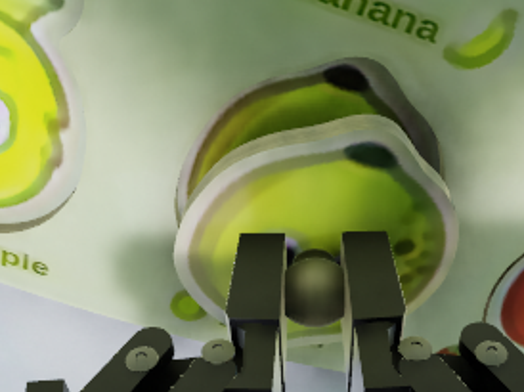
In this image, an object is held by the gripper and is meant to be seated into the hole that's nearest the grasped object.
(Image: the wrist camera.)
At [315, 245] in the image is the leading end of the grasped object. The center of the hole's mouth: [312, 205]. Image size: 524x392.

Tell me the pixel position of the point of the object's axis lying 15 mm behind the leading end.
[317, 313]
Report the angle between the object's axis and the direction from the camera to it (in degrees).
47°
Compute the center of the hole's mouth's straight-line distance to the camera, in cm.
10.9 cm
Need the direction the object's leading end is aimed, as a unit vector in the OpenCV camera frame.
[-0.01, -0.58, 0.81]
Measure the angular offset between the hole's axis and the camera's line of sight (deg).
34°
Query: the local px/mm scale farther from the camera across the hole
4.5
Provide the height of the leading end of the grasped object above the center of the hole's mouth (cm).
0.81 cm
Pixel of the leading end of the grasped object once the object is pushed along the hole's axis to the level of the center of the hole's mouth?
[312, 219]
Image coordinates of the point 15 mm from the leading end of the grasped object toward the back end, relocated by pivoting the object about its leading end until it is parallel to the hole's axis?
[322, 303]
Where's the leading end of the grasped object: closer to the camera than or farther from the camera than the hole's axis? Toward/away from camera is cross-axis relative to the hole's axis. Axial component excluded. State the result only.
farther
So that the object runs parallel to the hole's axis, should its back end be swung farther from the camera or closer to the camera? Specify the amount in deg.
closer, 9°
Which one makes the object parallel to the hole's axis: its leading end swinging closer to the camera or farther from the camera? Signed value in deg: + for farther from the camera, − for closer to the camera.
+9
